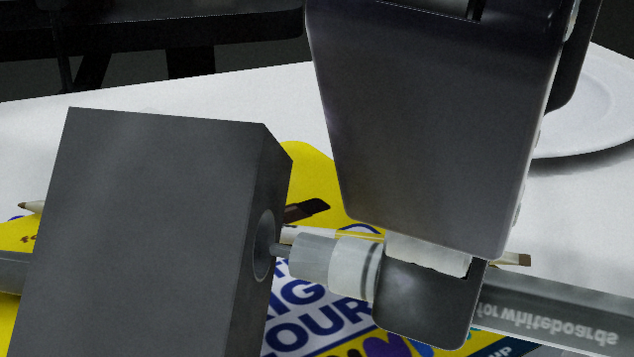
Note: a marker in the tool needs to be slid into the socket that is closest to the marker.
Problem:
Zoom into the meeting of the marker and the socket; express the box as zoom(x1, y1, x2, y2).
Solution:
zoom(210, 150, 410, 350)
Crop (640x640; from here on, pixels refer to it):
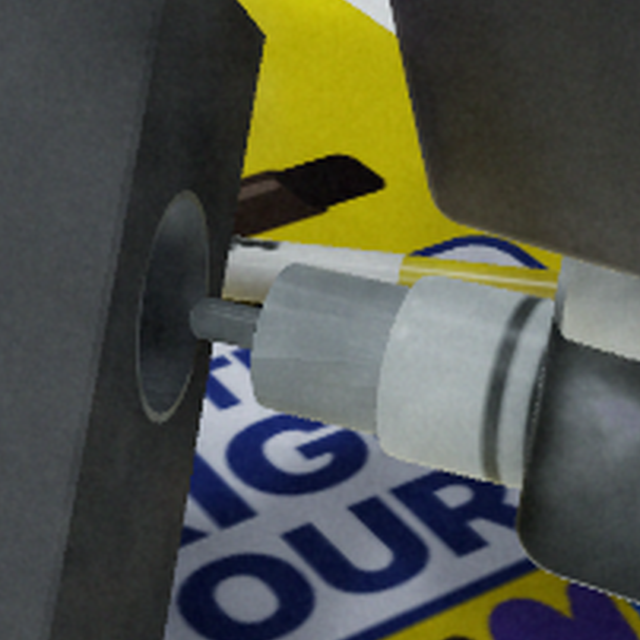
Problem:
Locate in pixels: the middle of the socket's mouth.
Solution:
(174,306)
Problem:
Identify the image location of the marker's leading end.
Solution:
(191,314)
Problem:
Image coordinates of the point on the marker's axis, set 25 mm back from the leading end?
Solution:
(488,383)
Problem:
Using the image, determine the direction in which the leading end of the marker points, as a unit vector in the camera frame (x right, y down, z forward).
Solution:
[-0.93, -0.18, 0.34]
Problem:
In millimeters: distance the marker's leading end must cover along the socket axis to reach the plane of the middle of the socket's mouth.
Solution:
1.3 mm
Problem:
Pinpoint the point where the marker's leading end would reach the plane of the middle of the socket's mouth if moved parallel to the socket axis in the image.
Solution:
(175,312)
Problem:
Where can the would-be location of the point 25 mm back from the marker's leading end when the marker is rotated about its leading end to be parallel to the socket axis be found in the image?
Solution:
(500,353)
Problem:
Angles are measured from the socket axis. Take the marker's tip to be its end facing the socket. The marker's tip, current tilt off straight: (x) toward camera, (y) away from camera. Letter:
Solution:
y
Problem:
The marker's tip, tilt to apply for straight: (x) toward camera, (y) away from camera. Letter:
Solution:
x
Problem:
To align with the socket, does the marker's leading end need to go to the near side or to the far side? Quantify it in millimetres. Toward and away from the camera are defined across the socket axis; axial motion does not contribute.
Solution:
near side, 0.5 mm
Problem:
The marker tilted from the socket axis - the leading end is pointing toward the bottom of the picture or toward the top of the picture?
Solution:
up
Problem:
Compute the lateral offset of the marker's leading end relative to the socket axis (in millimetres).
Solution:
0.7 mm
